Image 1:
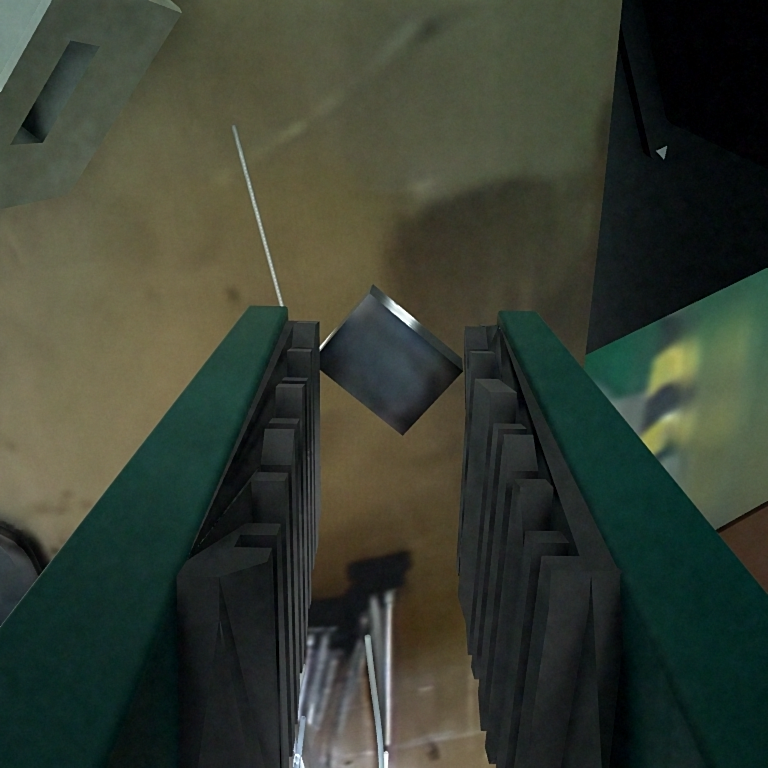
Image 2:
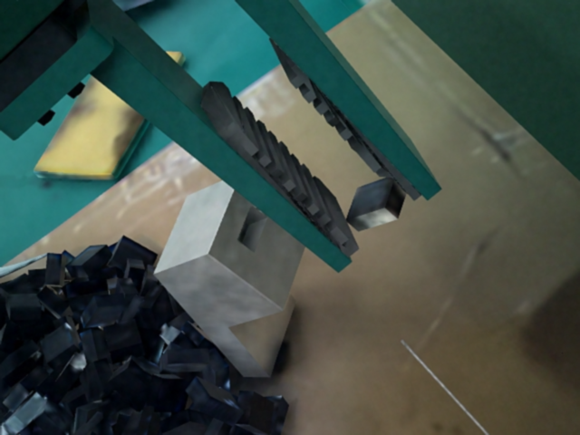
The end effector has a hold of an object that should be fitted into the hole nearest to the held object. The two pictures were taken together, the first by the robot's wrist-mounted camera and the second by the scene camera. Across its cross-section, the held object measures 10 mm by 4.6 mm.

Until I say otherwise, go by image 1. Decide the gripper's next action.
Move the object 5.1 mm nearer to the camera. Then guide it straight in.
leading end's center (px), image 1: (342, 322)
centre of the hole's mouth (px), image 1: (55, 94)
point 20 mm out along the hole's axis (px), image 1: (225, 230)
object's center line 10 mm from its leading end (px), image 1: (412, 380)
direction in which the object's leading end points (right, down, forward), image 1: [-0.77, -0.62, -0.17]
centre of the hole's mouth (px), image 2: (252, 228)
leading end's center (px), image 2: (357, 209)
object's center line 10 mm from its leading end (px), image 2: (387, 199)
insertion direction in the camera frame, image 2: [-0.65, 0.25, 0.72]
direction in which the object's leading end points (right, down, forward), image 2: [-0.66, 0.23, 0.72]
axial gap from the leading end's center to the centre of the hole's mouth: 35.0 mm
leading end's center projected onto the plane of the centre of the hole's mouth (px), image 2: (264, 243)
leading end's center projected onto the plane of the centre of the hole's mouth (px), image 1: (72, 107)
